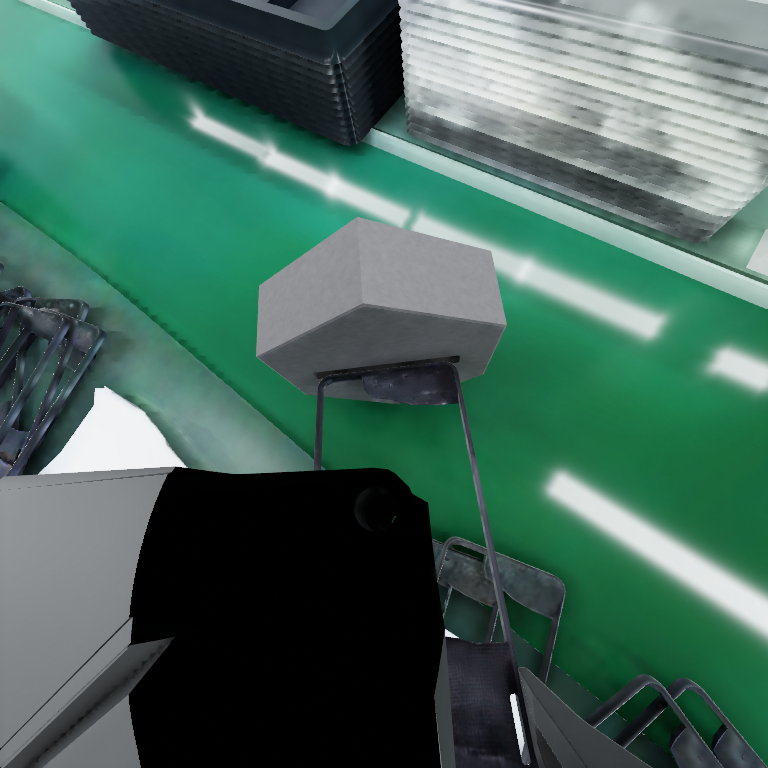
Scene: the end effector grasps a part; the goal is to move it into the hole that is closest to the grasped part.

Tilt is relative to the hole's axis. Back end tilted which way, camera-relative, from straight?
Toward the camera.
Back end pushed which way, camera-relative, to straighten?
Away from the camera.
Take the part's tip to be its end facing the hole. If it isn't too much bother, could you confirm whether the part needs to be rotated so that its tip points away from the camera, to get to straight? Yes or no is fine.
No
